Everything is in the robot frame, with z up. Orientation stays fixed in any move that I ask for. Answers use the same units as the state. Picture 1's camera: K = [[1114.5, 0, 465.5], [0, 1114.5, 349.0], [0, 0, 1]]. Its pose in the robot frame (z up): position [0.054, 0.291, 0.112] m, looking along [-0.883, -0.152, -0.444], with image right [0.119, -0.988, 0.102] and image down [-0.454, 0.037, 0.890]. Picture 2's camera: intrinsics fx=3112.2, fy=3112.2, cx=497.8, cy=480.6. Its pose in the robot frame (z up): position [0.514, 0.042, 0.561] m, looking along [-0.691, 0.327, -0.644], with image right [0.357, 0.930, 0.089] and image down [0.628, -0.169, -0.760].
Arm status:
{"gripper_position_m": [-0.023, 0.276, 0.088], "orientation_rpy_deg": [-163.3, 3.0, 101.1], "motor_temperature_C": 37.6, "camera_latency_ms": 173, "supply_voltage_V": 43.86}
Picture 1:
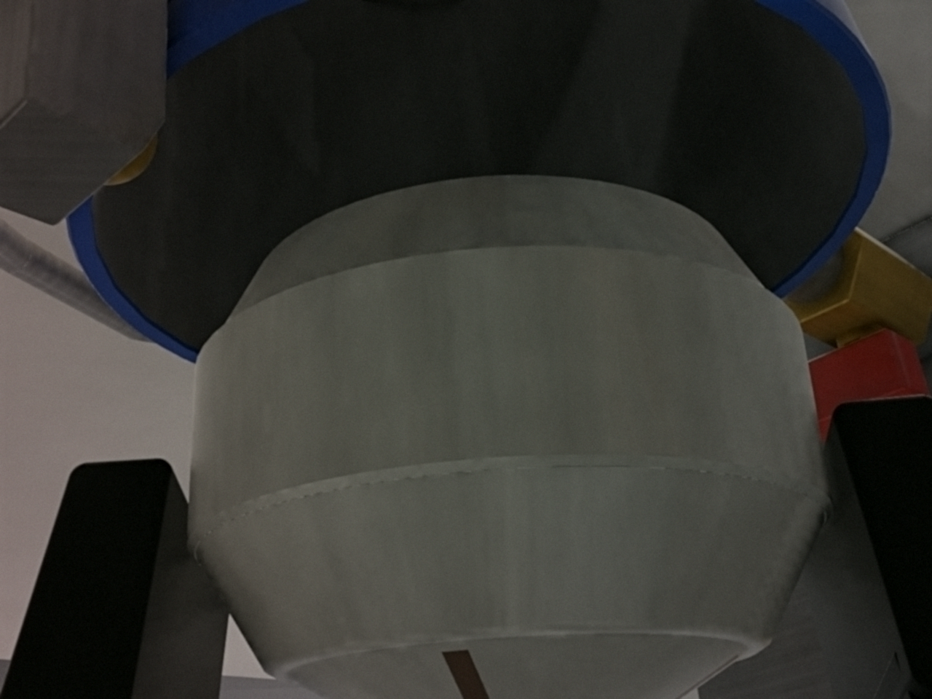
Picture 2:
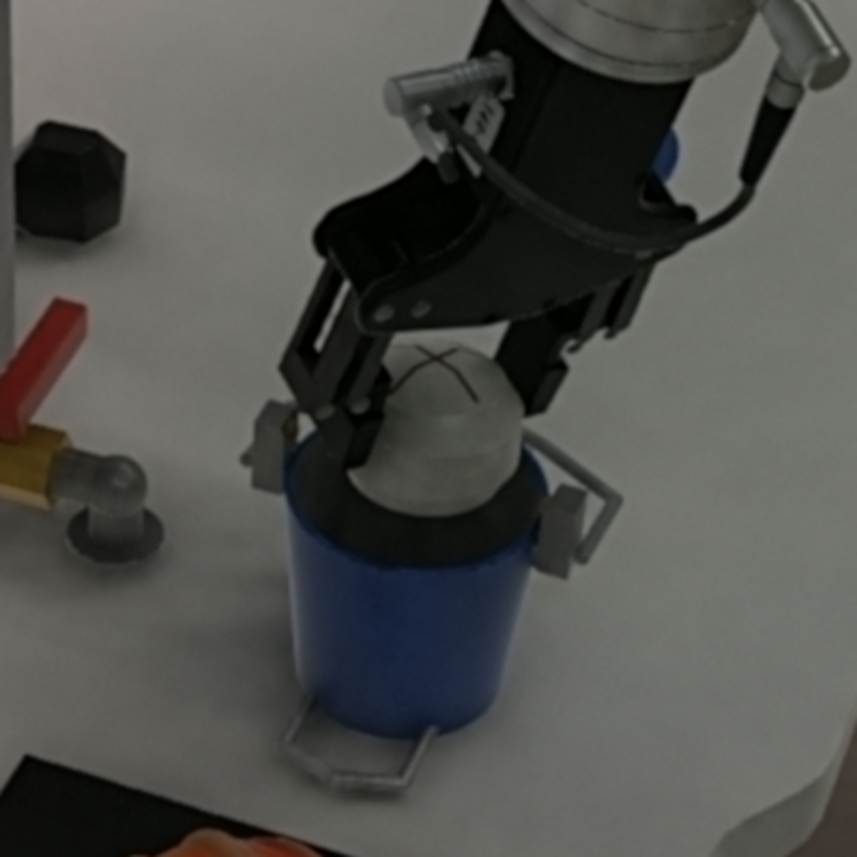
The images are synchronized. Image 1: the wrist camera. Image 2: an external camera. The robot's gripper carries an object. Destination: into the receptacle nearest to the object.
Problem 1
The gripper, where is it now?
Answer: [-0.023, 0.276, 0.088]
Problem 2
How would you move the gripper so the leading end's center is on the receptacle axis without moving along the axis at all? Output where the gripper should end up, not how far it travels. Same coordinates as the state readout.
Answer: [-0.026, 0.276, 0.088]
